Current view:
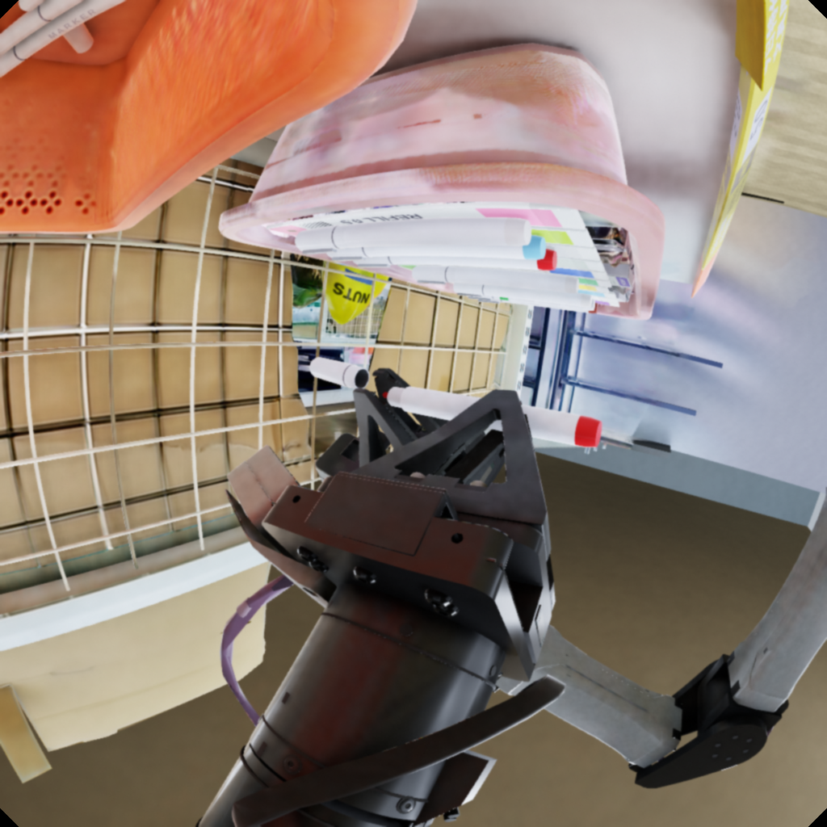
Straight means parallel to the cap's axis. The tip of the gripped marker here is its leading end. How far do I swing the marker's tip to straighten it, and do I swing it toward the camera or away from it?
4°, toward the camera
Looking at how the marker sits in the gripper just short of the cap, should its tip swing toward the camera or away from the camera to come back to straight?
Its tip should swing 4° toward the camera.
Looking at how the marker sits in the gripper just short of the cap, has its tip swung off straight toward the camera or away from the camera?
Its tip has swung 4° away from the camera.
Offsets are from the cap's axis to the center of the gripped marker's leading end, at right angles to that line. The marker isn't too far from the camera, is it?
No, it isn't.
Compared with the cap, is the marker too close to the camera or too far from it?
Too close
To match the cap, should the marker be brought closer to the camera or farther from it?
Farther
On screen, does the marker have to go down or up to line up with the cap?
Up
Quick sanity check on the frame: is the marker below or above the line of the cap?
Below
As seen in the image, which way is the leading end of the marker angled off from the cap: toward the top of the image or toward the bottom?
bottom
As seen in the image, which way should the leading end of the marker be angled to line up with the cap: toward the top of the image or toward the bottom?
top
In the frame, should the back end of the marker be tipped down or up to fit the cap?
down
